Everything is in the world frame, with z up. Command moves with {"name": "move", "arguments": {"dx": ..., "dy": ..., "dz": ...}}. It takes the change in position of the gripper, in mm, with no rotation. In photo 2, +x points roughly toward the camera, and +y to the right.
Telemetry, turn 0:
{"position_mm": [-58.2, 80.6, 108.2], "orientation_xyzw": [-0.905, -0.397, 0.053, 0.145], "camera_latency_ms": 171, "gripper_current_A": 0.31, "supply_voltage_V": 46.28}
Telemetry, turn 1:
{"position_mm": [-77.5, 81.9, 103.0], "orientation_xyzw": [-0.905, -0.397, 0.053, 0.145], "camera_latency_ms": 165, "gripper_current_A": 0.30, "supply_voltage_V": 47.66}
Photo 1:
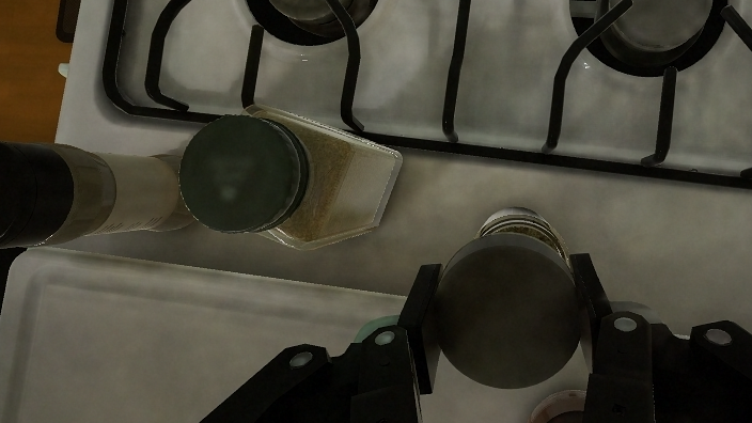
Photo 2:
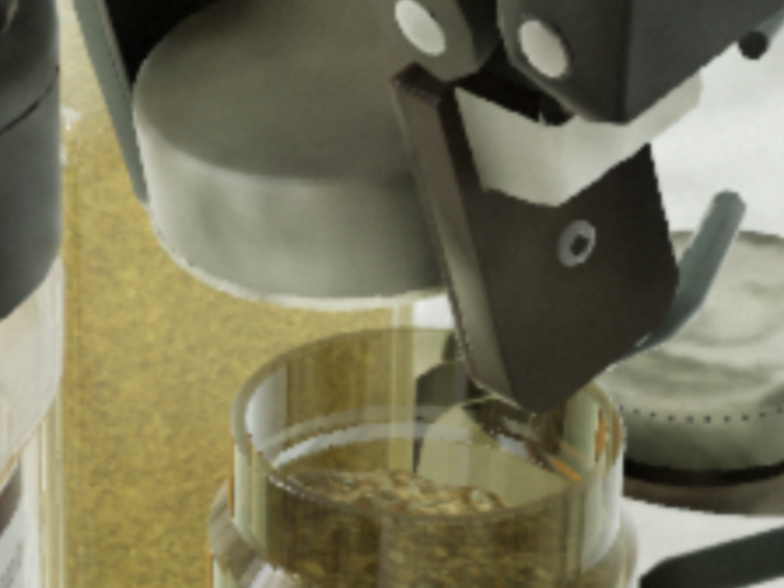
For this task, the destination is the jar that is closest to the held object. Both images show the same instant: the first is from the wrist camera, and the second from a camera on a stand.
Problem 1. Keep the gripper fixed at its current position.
{"name": "move", "arguments": {"dx": 0.0, "dy": 0.0, "dz": 0.0}}

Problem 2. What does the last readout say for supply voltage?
47.66 V

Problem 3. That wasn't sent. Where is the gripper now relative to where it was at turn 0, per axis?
[-19.3, 1.3, -5.2]

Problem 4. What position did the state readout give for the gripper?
[-77.5, 81.9, 103.0]
